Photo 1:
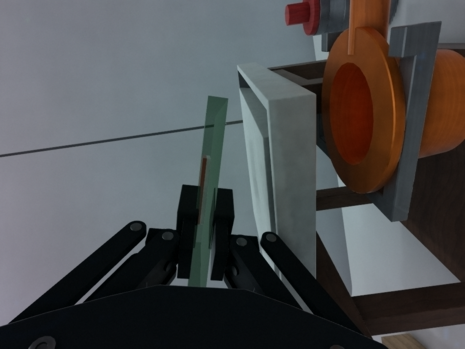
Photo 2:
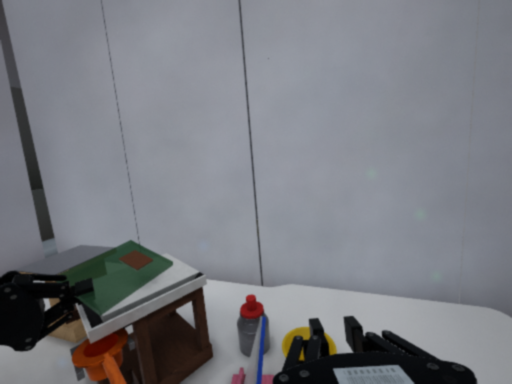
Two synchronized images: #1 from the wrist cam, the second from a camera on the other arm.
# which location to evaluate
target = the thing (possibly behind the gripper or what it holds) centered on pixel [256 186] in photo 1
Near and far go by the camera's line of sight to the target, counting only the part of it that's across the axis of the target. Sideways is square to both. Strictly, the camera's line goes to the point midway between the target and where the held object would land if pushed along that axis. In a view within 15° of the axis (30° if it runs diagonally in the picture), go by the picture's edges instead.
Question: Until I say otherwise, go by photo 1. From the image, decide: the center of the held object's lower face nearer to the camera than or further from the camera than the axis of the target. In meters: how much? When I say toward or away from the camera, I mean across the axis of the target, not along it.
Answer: Nearer, 0.027 m

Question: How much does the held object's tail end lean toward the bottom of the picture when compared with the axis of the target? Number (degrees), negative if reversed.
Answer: -13

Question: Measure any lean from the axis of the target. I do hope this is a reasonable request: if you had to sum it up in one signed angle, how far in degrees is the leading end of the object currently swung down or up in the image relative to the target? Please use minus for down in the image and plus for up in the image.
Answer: -13°

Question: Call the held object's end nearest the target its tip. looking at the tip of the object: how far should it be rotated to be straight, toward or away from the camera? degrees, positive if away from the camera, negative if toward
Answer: -9°

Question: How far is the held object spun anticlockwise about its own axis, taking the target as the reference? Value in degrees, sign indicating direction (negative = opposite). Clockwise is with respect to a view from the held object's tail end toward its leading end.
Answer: 17

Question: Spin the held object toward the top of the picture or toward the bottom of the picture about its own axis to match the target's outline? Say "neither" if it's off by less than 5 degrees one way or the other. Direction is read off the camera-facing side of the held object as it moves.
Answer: Down
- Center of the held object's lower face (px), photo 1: (209, 198)
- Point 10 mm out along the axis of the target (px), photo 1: (241, 188)
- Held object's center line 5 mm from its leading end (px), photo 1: (200, 197)
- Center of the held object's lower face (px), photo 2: (118, 272)
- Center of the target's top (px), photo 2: (138, 281)
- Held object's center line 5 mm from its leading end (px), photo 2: (118, 269)
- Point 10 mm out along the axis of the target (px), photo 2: (137, 274)
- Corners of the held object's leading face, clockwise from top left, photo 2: (55, 281), (131, 243), (173, 265), (100, 316)
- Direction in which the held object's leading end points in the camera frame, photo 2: [-0.10, 0.93, 0.35]
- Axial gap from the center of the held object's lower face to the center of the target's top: 0.028 m
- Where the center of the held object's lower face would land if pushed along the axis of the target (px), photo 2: (122, 291)
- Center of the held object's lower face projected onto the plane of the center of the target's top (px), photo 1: (260, 190)

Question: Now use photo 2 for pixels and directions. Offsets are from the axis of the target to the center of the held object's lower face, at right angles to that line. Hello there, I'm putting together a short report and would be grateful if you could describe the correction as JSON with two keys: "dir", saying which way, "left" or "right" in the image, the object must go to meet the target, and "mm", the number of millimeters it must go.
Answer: {"dir": "right", "mm": 22}

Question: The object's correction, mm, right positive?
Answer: 22 mm

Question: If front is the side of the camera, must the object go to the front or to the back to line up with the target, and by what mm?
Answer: To the back, 16 mm.

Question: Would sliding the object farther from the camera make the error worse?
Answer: No
